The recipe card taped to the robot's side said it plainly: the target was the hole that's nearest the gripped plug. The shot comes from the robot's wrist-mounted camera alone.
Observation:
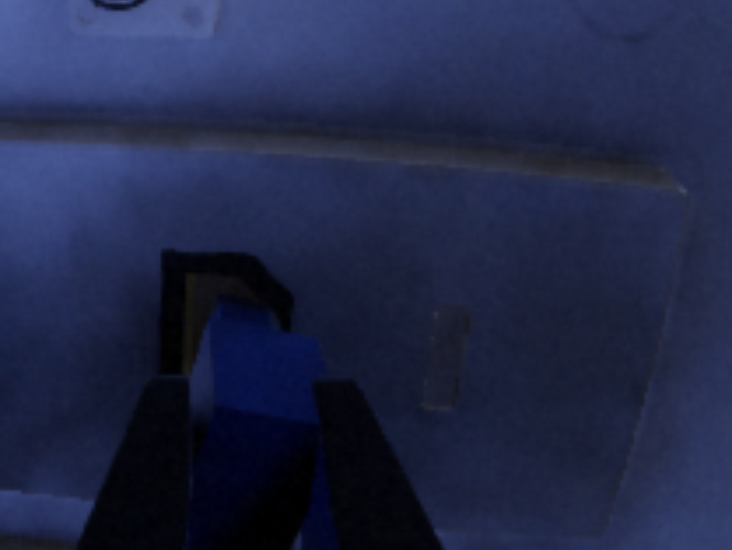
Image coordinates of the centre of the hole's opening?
(221, 347)
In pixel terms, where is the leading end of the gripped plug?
(231, 359)
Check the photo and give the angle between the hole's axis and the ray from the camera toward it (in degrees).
27
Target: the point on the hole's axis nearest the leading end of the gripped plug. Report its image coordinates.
(219, 357)
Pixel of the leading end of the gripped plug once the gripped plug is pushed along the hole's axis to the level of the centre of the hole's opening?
(233, 350)
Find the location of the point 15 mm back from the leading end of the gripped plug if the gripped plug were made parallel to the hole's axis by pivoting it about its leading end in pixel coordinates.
(220, 424)
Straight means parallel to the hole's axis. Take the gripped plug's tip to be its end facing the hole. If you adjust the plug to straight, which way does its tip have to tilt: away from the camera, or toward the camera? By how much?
Away from the camera, 3 degrees
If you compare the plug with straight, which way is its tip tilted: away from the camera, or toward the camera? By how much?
Toward the camera, 3 degrees
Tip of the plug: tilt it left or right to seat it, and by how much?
Right by 8°
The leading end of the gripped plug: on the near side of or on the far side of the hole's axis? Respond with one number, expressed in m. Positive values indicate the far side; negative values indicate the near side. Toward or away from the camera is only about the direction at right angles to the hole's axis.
0.0000
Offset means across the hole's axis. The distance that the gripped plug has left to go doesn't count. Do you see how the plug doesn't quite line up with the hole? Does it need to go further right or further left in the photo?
It needs to go further left.
